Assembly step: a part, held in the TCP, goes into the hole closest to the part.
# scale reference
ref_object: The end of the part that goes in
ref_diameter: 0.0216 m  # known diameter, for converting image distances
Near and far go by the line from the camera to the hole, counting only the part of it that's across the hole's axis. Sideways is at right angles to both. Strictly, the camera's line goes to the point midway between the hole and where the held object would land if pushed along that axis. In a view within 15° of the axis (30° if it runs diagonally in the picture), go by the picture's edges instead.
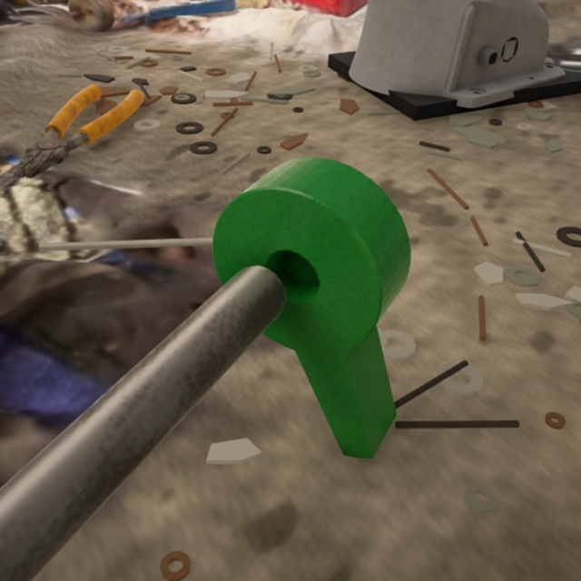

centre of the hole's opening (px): (291, 277)
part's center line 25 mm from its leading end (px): (226, 325)
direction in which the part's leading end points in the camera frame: [0.49, -0.52, 0.70]
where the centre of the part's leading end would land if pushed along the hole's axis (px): (271, 280)
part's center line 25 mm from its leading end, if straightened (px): (227, 324)
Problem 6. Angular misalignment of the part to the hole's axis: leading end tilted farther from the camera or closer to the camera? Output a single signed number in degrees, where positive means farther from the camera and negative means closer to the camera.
-1.2
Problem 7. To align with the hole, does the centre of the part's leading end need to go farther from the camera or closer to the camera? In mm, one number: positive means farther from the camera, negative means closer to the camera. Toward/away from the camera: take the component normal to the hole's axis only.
-8.8
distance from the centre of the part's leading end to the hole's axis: 9.9 mm
